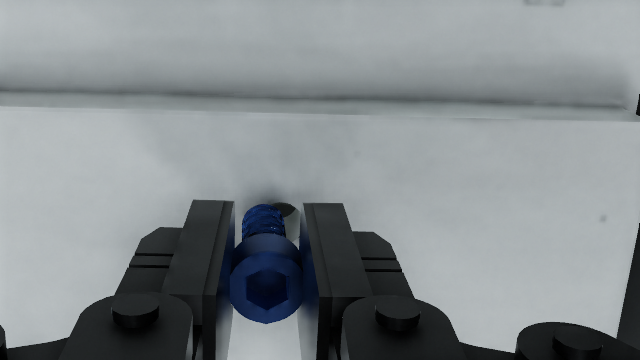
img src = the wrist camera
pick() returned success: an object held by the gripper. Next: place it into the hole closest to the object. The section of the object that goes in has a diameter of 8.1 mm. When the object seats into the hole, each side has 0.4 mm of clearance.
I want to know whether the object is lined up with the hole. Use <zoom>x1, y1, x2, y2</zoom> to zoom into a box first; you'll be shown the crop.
<zoom>180, 190, 320, 330</zoom>
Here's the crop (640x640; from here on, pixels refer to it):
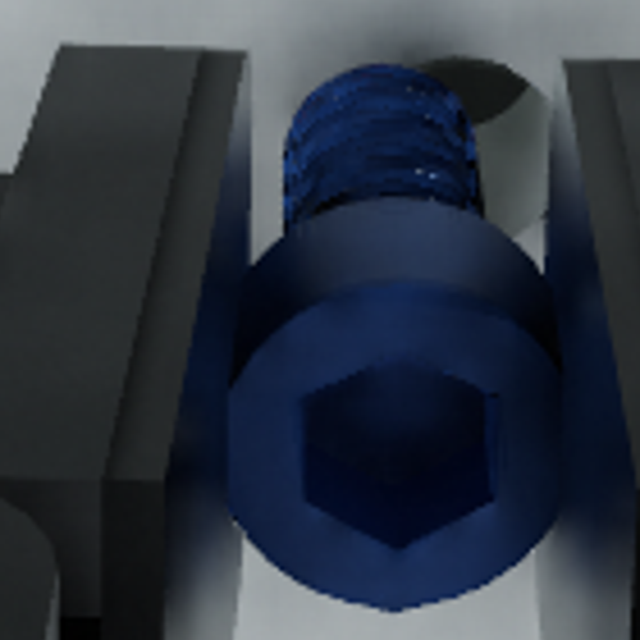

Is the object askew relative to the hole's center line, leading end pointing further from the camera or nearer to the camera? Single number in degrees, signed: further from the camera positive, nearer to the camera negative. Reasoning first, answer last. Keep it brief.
If it were straight, the object would be seen about 22° from end-on
It's seen about 22° from end-on
Its rear end leans 22 - 22 = 0°
Final answer: 0

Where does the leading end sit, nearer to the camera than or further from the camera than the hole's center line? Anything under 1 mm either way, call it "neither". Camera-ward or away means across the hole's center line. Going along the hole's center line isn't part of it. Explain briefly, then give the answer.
Leading end at x=380, y=148, hole at x=459, y=157
Gap along the axis ≈ 2.3 mm
Pushed straight in, it lands at x=379, y=128
Its miss has a component of 34.5 px nearer to the camera
Scale that way ≈ 21.4 px/mm
Offset = 34.5 / 21.4 = 1.6 mm
Final answer: Nearer

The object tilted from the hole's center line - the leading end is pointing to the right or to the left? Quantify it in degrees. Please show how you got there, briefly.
Leading end at x=380, y=148
20 mm back along its center line: x=392, y=349
If it were straight, that would be at x=389, y=353
The difference has a component of 4.0 px to the right
At about 27.22 px/mm, that's 4.0 / 27.22 = 0.1 mm
Its rear end leans asin(0.1 / 20) = 0° that way
Final answer: 0 degrees

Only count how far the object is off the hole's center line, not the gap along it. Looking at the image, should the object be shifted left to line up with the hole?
No

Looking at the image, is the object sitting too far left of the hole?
Yes

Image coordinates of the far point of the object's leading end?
x=386, y=237

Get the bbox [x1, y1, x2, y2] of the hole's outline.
[356, 59, 560, 251]

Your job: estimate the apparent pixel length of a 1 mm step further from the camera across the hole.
21.3

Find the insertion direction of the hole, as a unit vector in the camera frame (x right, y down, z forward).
[-0.09, -0.32, 0.94]

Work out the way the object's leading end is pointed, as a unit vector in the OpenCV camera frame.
[-0.10, -0.32, 0.94]

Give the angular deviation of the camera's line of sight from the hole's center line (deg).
22
